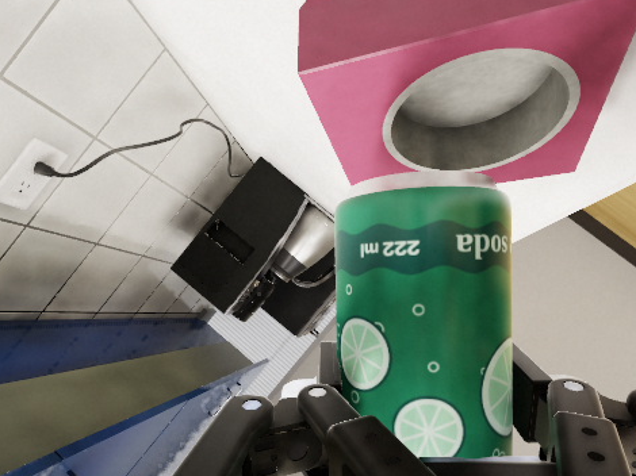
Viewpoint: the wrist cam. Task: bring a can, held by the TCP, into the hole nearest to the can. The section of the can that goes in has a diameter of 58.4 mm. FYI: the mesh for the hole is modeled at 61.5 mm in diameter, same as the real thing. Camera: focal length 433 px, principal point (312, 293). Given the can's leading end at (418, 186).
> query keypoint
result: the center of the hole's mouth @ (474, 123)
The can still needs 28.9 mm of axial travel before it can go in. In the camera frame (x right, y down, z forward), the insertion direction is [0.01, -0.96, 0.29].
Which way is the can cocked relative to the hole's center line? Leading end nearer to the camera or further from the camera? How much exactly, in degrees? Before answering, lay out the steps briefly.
If it were straight, the can would be seen about 60° from end-on
It's seen about 79° from end-on
Its rear end leans 79 - 60 = 19° further from the camera, so its leading end points nearer to the camera
Answer: Nearer, 19 deg
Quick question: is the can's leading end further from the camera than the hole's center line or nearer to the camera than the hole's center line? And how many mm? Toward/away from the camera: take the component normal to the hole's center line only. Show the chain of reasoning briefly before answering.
Leading end at (418, 186), hole at (474, 123)
Gap along the axis ≈ 28.9 mm
Pushed straight in, it lands at (413, 117)
Its miss has a component of 19.4 px nearer to the camera
Scale that way ≈ 1.73 px/mm
Offset = 19.4 / 1.73 = 11.2 mm
Answer: Nearer, 11.2 mm
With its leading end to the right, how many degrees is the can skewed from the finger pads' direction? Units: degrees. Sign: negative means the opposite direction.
0
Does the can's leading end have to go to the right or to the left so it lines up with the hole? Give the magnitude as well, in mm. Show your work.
Leading end at (418, 186), hole at (474, 123)
Gap along the axis ≈ 28.9 mm
Pushed straight in, it lands at (413, 117)
Its miss has a component of 60.5 px to the left
Scale that way ≈ 2.88 px/mm
Offset = 60.5 / 2.88 = 21.0 mm
Answer: Right, 21.0 mm
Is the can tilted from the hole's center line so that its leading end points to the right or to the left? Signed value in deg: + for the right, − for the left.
5
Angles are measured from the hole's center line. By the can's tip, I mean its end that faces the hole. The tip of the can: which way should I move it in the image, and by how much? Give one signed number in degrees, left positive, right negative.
5°
